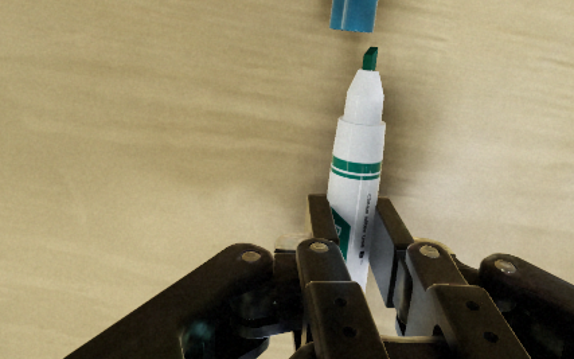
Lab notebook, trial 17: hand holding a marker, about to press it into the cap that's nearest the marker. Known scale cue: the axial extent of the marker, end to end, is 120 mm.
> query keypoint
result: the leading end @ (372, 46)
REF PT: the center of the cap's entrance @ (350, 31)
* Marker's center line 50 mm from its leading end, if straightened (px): (352, 191)

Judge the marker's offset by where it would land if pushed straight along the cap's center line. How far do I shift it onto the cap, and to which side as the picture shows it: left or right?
7.7 mm to the left

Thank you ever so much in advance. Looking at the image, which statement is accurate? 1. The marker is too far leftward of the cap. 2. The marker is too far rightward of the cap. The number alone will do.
2
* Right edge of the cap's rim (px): (370, 33)
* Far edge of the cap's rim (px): (351, 31)
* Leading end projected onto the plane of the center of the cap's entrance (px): (374, 33)
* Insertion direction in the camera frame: [0.10, -0.97, -0.23]
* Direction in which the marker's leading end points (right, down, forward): [0.09, -0.97, -0.25]
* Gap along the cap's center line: 4.3 mm
